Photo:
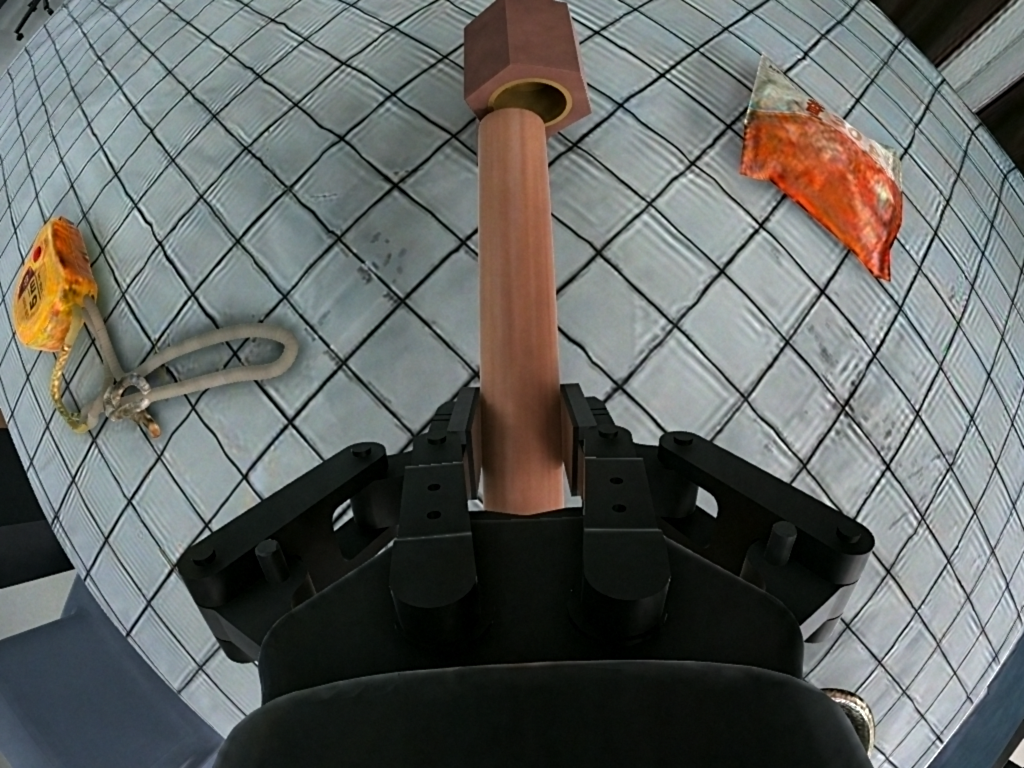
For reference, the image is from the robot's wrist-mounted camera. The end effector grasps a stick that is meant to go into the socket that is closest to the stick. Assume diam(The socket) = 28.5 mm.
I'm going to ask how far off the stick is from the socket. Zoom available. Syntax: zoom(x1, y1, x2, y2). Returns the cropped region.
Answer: zoom(380, 40, 680, 340)
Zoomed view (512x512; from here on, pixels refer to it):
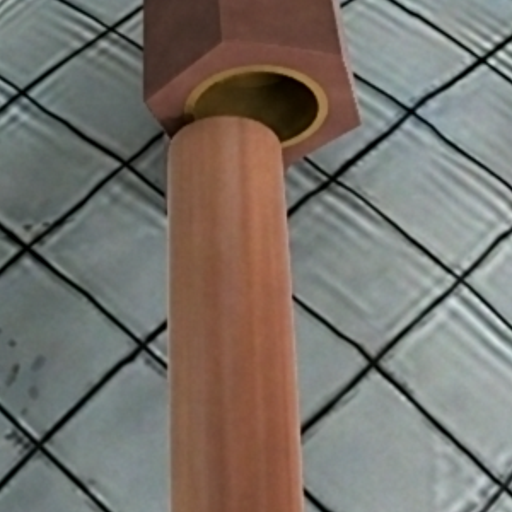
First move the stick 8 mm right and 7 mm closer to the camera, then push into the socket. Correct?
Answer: Yes. It's already straight, so go ahead.
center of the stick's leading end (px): (224, 147)
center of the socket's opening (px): (256, 111)
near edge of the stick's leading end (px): (220, 112)
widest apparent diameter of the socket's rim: 125 px
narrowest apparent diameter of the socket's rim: 75 px
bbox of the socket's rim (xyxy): [193, 71, 318, 146]
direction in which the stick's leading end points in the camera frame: [-0.03, -0.99, 0.12]
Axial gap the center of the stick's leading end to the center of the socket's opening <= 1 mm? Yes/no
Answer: no
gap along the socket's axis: 5 mm
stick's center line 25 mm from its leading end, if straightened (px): (230, 236)
